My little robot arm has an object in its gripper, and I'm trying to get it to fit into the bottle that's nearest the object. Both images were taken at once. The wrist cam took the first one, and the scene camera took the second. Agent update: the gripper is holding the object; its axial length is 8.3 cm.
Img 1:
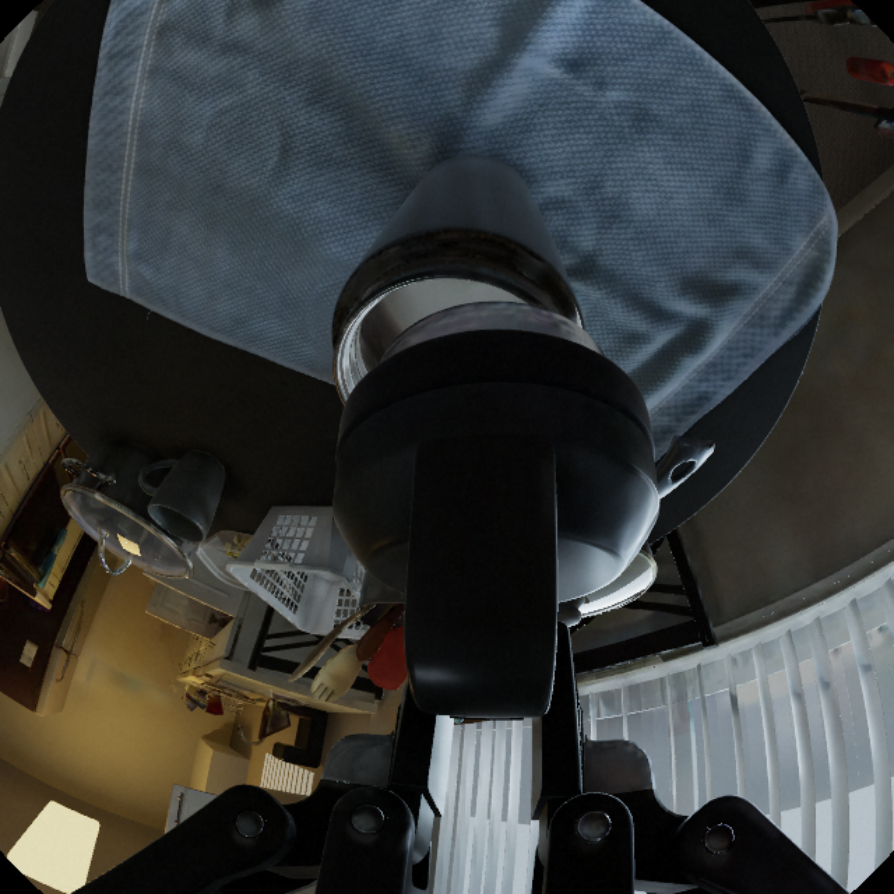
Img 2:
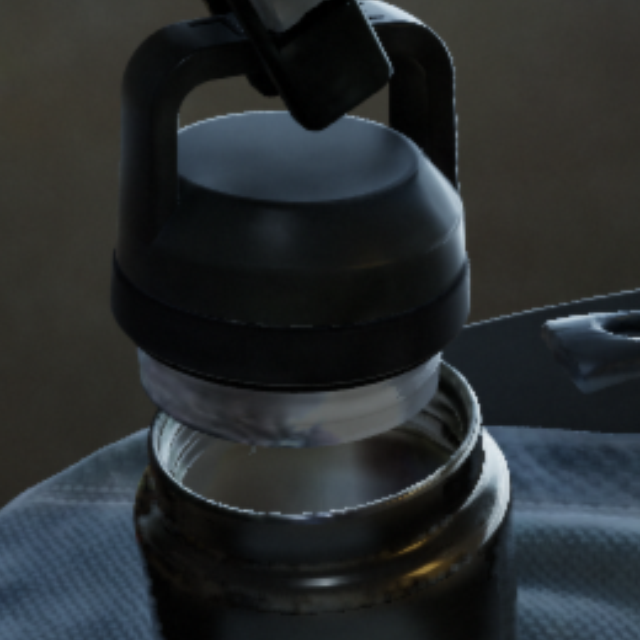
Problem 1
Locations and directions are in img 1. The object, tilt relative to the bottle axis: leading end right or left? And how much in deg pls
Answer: 1° left
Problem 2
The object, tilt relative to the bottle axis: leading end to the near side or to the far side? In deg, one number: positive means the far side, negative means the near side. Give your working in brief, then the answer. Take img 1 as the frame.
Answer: If it were straight, the object would be seen about 40° from end-on
It's seen about 47° from end-on
Its tail end leans 47 - 40 = 7° to the far side, so its leading end points to the near side
Answer: -7
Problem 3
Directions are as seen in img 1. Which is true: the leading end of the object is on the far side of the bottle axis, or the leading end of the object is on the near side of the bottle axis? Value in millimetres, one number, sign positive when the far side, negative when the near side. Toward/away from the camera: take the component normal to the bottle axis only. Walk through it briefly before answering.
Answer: Img 1: leading end at [494, 399], bottle at [452, 387]
Img 2: leading end at [288, 370], bottle at [311, 418]
Let g be the gap along the axis, d the offset away from img 1's camera, and s the offset to the right in img 1
s ≈ 12.2 mm
In img 1 it looks 2.0 mm out along the axis: 0.63 g + 0.77 d - 0.06 s = 2.0
In img 2 it looks -3.9 mm across the axis (right is positive): 0.98 d - 0.22 s = -3.9
Solving: g = 5.9 mm, d = -1.2 mm
Answer: -1.2
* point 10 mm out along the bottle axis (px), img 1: [450, 410]
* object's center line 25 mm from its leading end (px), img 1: [495, 473]
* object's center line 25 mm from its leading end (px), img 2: [289, 270]
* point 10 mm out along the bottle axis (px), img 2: [307, 379]
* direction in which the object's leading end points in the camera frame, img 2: [0.02, 0.90, 0.43]
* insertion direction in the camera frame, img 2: [0.14, 0.88, 0.46]
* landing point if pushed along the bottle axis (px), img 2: [291, 392]
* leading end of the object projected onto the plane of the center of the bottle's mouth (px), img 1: [493, 386]
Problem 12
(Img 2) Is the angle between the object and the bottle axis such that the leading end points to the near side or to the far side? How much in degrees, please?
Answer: 2° to the near side
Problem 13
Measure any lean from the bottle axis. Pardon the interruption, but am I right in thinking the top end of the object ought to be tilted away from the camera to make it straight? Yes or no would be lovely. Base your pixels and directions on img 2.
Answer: No
